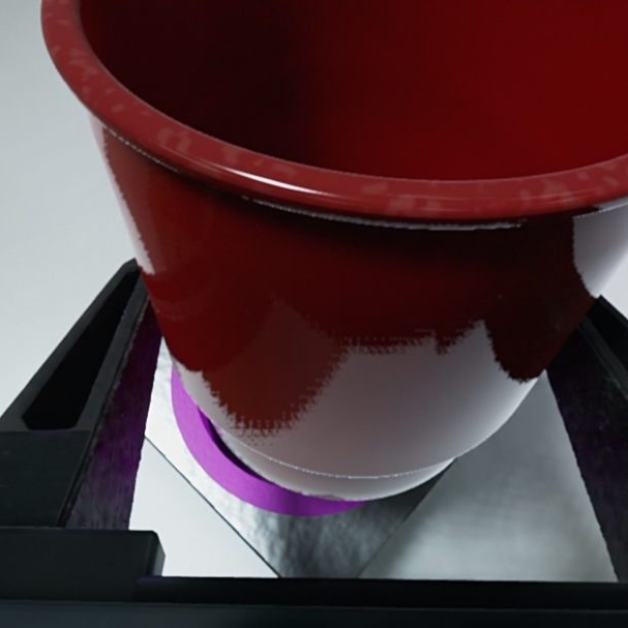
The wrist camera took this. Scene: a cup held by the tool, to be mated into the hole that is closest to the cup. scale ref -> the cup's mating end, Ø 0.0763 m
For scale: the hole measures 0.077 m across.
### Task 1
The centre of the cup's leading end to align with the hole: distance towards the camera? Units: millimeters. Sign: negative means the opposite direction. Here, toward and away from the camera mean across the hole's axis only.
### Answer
-13
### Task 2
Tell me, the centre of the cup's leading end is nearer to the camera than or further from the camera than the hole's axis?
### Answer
nearer
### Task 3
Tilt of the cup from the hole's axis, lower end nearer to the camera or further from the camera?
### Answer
nearer
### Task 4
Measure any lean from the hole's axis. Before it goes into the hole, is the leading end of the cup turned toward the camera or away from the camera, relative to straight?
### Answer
toward
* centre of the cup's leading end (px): [341, 365]
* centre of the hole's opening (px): [306, 374]
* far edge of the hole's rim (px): [319, 275]
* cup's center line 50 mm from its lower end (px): [363, 212]
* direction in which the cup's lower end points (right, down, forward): [-0.02, 0.58, 0.81]
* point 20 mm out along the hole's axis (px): [307, 355]
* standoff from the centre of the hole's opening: 53 mm
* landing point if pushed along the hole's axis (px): [329, 414]
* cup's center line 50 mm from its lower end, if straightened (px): [363, 269]
